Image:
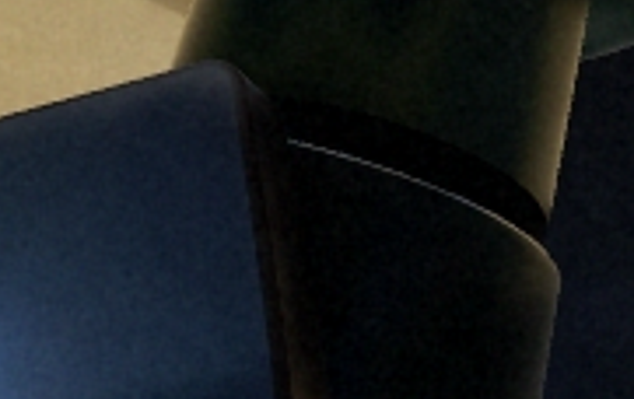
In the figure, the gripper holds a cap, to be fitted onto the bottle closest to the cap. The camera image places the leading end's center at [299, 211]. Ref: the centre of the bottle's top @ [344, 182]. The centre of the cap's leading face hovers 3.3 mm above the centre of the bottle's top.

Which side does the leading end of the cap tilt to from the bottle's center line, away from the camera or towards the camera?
Towards
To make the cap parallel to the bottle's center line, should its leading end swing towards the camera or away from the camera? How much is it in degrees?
4° away
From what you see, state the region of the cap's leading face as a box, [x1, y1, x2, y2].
[50, 112, 562, 295]
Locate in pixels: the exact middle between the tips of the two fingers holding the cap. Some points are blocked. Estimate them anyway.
[238, 203]
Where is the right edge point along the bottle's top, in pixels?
[545, 238]
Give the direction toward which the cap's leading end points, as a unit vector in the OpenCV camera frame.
[0.27, -0.88, 0.40]
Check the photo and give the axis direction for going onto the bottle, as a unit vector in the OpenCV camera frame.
[0.28, -0.85, 0.46]
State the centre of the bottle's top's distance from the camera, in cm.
12.0 cm
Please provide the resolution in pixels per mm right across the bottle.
13.1
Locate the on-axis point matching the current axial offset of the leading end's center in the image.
[334, 222]
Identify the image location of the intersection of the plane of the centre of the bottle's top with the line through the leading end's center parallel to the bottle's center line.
[309, 171]
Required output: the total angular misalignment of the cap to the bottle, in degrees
4
